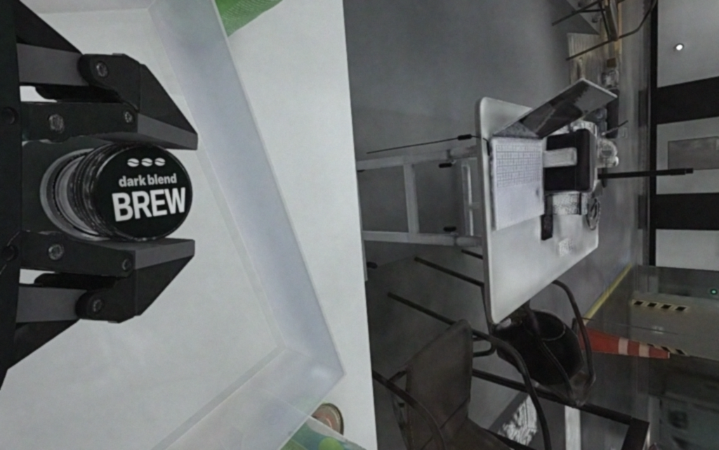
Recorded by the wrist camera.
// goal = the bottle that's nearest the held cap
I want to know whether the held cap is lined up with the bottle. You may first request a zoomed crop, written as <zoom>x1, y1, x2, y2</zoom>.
<zoom>30, 100, 200, 270</zoom>
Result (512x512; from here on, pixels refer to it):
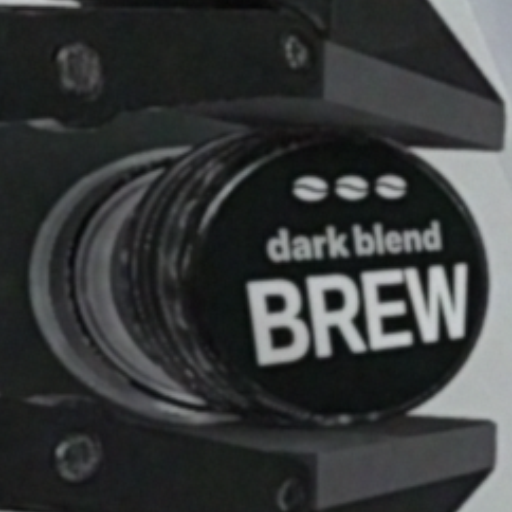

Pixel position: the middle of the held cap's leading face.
(288, 276)

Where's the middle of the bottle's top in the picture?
(259, 280)

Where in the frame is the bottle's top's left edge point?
(107, 275)

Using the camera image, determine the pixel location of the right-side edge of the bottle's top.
(388, 285)

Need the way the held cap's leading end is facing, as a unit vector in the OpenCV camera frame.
[-0.82, -0.07, 0.56]

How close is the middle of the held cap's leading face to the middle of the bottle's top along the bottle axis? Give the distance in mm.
Unclear from nearly end-on: about 1 to 21 mm. A look from the side would settle it.

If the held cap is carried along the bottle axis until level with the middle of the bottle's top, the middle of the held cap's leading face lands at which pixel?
(259, 280)

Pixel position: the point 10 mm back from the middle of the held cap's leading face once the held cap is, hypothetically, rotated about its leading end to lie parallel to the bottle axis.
(313, 273)

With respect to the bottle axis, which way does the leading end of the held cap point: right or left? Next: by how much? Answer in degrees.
8 degrees left

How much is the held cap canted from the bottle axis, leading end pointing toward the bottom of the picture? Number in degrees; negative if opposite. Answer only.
-3

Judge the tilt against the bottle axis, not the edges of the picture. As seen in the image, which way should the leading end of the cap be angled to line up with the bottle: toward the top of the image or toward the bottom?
bottom

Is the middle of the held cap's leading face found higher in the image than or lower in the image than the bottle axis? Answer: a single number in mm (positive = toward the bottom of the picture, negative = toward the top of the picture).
0.0
